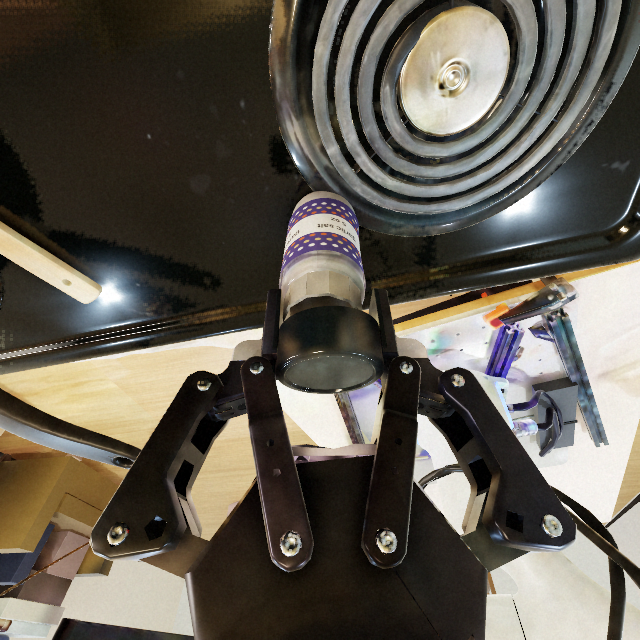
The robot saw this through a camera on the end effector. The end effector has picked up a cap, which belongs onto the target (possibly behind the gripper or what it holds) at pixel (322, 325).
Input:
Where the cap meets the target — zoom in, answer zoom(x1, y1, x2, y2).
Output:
zoom(250, 240, 420, 410)
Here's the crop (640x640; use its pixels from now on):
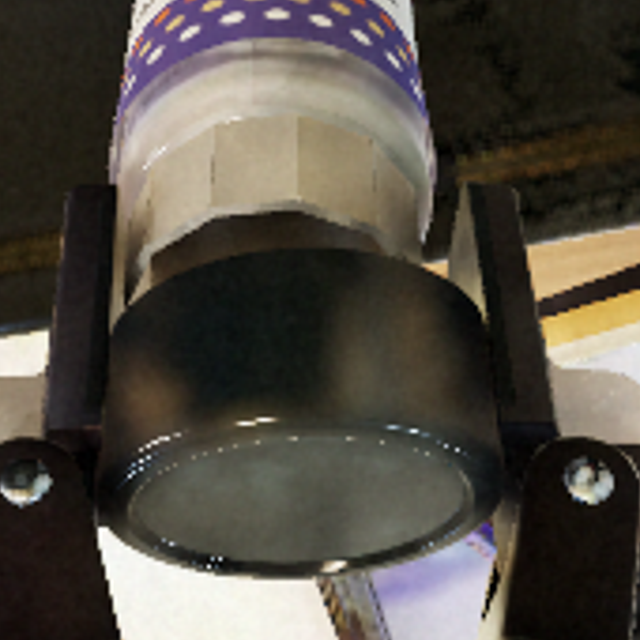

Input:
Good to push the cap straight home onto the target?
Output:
No. Swing the cap's tail end 14° toward the camera, pivoting on its leading end. Move the cap 3.1 mm left and 3.4 mm away from the camera. Then push it straight on.
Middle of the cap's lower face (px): (299, 348)
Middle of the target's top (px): (273, 322)
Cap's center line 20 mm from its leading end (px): (302, 505)
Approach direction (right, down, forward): [0.01, -0.68, 0.73]
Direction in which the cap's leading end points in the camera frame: [0.00, -0.84, 0.54]
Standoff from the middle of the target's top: 7.9 mm
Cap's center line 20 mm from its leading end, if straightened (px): (300, 481)
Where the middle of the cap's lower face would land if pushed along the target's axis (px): (298, 302)
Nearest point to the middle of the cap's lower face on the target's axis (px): (273, 368)
